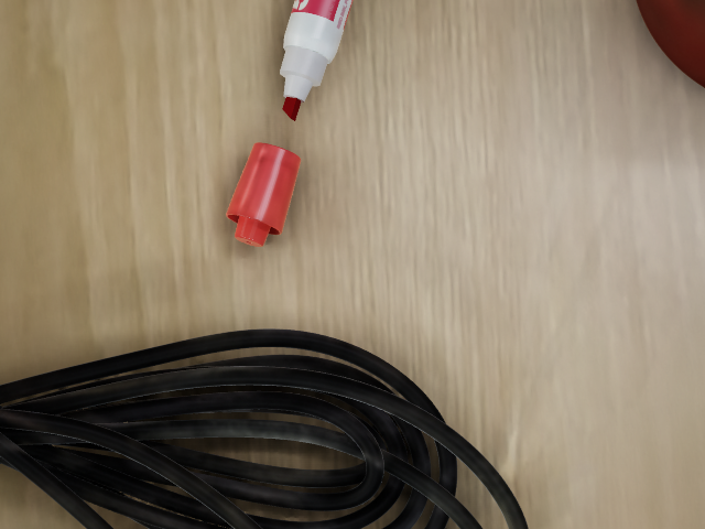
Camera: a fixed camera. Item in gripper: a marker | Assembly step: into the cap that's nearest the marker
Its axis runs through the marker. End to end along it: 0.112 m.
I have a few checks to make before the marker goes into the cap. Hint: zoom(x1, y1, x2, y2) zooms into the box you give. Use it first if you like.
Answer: zoom(170, 10, 360, 200)
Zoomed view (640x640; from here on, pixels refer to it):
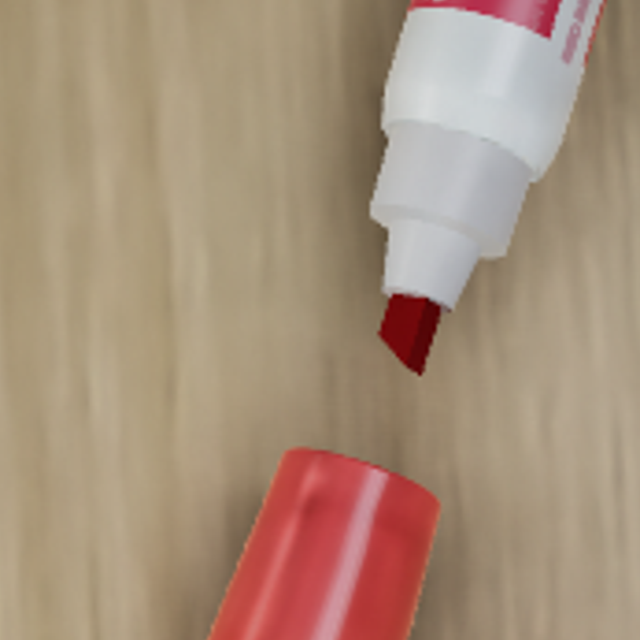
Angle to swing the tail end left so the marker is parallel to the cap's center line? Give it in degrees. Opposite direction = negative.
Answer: -1
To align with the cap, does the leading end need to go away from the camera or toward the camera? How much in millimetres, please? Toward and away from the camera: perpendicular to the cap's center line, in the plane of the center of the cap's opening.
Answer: 8.0 mm away
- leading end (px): (403,370)
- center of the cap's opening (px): (363,478)
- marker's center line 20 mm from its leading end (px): (467,158)
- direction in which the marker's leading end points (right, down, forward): [-0.28, 0.95, -0.14]
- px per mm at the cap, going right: 11.2
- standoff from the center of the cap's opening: 8.8 mm
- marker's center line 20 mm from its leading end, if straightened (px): (472,159)
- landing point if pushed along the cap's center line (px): (372,463)
